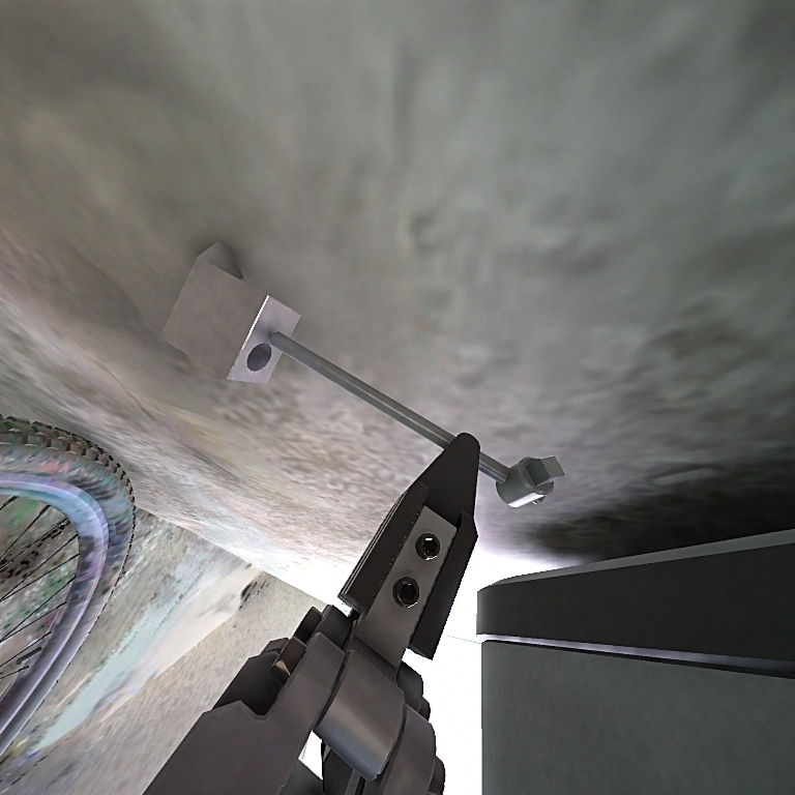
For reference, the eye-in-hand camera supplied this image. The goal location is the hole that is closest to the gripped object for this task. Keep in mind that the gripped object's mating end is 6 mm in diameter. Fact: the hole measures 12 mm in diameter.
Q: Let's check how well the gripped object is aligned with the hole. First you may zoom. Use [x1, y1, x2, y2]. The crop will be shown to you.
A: [210, 280, 350, 420]
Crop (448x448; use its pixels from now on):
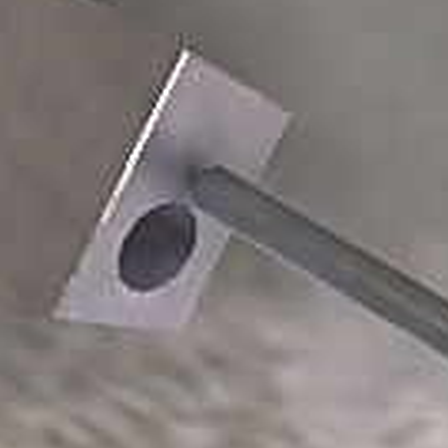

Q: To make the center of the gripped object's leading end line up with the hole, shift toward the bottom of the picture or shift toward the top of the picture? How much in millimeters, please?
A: down, 9.2 mm

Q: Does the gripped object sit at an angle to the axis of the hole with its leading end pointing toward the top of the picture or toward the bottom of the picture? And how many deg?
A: up, 1°

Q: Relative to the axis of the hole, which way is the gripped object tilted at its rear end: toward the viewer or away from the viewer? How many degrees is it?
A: away, 4°

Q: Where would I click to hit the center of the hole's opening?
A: (159, 247)

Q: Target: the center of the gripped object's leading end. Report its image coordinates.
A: (202, 183)

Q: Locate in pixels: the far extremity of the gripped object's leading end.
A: (214, 191)

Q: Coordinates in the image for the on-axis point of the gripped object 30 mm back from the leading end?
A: (411, 307)

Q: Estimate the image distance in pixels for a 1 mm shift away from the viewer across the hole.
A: 5.6

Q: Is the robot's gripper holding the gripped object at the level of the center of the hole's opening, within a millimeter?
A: yes

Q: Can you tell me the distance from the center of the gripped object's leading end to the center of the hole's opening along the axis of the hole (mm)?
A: 0.4 mm

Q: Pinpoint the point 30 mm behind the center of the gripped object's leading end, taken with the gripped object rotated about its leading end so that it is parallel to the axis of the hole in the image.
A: (407, 300)

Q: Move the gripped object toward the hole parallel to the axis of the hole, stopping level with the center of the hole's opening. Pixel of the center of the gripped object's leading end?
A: (199, 181)
